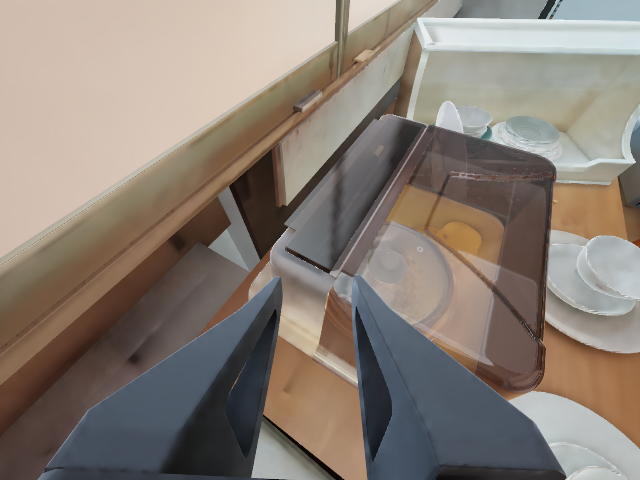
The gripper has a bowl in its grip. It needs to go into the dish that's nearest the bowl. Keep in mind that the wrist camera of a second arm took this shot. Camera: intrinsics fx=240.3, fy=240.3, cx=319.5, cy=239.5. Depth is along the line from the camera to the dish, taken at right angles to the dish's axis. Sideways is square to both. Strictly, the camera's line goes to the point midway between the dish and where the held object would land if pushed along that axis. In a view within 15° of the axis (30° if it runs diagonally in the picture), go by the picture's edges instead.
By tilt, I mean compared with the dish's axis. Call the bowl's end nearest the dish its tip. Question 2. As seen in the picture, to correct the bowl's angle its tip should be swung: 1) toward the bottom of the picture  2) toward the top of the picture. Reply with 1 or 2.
1

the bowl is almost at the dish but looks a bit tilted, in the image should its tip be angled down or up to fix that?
its tip should be angled down.

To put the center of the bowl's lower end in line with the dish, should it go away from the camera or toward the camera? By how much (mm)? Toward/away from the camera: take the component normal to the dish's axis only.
Can't tell exactly from this view: somewhere between 1.0 mm toward and 10.0 mm away. A closer look or another angle would help.

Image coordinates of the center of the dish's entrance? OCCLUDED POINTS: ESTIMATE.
[586, 275]

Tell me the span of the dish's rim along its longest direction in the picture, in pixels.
101 px

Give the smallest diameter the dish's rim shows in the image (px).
53 px

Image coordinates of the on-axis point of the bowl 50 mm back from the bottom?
[618, 267]

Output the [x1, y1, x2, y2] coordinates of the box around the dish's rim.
[543, 244, 634, 313]

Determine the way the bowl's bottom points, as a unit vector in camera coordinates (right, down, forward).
[0.00, 0.46, 0.89]

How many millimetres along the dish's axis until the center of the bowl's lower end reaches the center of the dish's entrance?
4.7 mm

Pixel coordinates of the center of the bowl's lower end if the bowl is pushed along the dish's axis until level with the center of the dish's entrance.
[586, 277]

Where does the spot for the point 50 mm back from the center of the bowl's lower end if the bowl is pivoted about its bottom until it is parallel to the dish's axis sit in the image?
[615, 263]
